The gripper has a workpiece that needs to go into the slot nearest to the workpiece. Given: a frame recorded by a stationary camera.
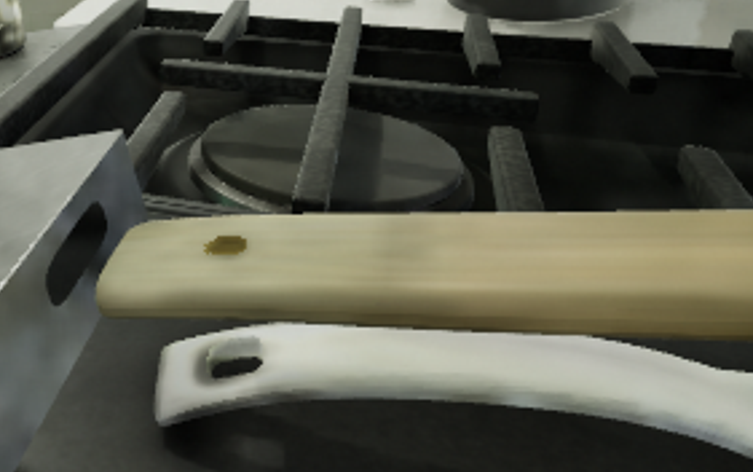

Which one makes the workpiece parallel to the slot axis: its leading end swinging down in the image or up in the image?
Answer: Down

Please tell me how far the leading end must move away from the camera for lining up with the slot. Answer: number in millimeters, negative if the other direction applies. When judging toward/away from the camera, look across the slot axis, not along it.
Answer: 1.2

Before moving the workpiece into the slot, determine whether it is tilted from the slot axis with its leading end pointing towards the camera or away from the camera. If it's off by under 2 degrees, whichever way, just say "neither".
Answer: neither
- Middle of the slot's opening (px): [78, 249]
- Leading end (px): [117, 266]
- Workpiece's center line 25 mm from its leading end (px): [277, 265]
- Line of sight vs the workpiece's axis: 68 degrees
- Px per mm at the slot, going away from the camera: 2.6
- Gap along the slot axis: 7.0 mm
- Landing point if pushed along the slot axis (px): [77, 269]
